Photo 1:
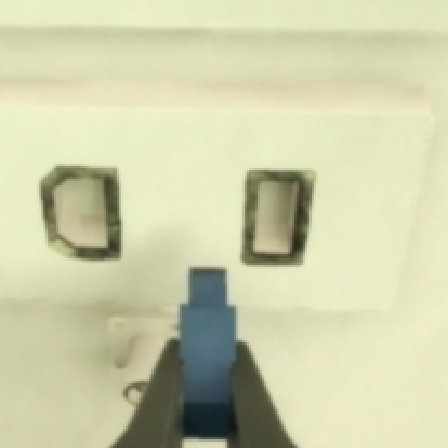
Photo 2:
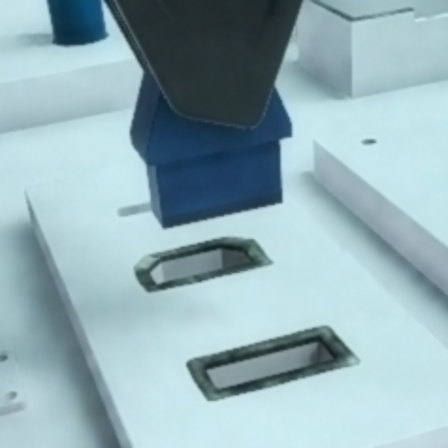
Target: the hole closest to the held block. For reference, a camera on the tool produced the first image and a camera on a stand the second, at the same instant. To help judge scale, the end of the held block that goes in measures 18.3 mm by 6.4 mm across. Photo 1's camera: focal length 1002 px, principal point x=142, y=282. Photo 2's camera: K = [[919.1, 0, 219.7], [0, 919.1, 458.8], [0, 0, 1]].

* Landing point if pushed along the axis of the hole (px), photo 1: x=209, y=227
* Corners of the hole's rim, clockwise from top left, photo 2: x=201, y=364, x=319, y=334, x=339, y=358, x=216, y=390
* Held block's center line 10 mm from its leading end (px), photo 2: x=211, y=140
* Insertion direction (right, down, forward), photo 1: [0.07, -0.71, 0.70]
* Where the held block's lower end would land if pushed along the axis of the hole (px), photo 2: x=229, y=327
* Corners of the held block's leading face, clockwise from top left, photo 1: x=189, y=267, x=226, y=268, x=223, y=338, x=188, y=338
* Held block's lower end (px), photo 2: x=217, y=207
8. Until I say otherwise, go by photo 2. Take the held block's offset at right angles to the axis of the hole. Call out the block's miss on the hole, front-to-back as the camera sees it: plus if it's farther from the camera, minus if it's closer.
+11.2 mm
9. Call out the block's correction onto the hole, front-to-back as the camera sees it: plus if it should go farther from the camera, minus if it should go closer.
-11.2 mm
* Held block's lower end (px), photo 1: x=206, y=304
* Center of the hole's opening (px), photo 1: x=275, y=220
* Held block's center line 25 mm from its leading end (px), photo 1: x=206, y=417
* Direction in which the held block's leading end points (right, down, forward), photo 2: [0.08, 0.77, 0.63]
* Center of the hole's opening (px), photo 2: x=270, y=361
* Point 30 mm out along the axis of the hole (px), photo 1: x=279, y=338
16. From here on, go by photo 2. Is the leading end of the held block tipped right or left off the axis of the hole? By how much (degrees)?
0°
